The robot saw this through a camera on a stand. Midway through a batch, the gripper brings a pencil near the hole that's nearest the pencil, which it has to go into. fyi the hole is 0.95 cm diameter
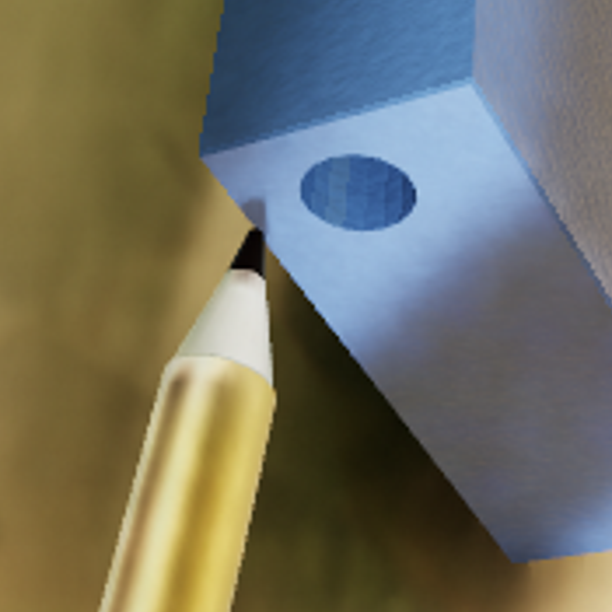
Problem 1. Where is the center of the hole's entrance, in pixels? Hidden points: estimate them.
(357, 193)
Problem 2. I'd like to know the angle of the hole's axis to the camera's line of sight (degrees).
49.6°
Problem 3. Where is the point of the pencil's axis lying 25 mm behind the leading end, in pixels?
(187, 516)
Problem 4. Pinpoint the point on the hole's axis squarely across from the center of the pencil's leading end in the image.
(353, 242)
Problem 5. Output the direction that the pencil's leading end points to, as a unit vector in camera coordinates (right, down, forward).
[0.25, -0.73, 0.64]
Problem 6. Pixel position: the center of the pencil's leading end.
(257, 228)
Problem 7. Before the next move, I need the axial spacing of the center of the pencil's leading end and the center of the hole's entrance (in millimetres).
5 mm
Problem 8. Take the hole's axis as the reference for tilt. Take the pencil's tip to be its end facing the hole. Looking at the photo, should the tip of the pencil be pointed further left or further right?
It should be pointed further left.
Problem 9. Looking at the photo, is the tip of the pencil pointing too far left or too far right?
It's pointing too far right.
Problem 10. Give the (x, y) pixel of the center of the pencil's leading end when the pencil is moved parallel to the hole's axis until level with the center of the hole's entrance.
(264, 180)
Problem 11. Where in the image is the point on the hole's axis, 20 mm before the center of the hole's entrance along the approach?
(340, 402)
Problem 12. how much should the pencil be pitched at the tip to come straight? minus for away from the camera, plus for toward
-4.9°
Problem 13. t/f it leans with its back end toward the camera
false
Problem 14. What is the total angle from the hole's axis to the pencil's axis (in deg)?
7.0°
